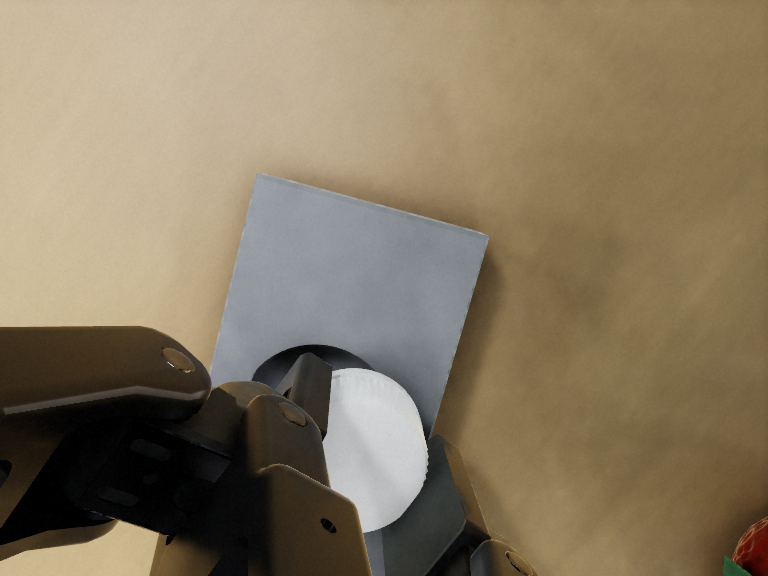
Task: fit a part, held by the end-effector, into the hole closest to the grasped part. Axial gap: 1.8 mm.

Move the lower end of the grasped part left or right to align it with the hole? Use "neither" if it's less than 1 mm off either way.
left
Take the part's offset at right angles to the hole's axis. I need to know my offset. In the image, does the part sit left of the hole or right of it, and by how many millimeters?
Right of it, 9 mm
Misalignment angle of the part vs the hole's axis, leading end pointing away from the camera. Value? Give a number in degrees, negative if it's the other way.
-1
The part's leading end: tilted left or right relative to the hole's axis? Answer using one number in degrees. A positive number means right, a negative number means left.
-5
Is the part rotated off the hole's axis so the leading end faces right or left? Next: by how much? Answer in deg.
5 degrees left
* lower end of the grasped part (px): x=352, y=434
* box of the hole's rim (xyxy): [236, 344, 395, 497]
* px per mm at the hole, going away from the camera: 4.2
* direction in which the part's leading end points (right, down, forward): [-0.06, -0.18, 0.98]
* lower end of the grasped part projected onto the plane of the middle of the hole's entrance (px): x=353, y=431
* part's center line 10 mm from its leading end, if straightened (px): x=349, y=451
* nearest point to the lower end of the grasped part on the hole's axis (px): x=315, y=425
